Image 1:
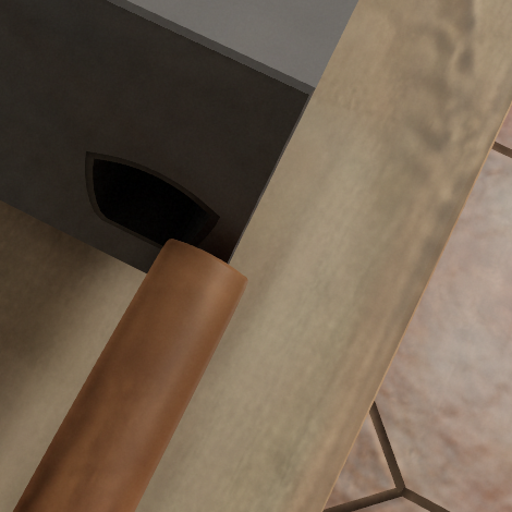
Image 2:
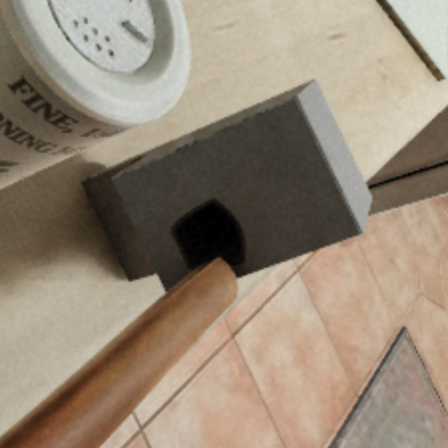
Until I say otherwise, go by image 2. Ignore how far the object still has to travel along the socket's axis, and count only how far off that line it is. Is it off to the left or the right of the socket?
right

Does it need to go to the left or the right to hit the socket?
left

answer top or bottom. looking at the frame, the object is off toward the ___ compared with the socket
bottom

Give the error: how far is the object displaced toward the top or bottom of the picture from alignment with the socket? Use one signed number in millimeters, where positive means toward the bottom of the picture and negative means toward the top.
+11.1 mm

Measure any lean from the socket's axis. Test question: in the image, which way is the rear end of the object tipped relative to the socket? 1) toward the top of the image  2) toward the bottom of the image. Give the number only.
2

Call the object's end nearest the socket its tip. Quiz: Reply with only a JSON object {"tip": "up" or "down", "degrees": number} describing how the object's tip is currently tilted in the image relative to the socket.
{"tip": "up", "degrees": 4}

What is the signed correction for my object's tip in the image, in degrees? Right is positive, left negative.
-11°

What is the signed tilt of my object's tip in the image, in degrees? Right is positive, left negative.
11°

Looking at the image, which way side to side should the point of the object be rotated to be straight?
Left
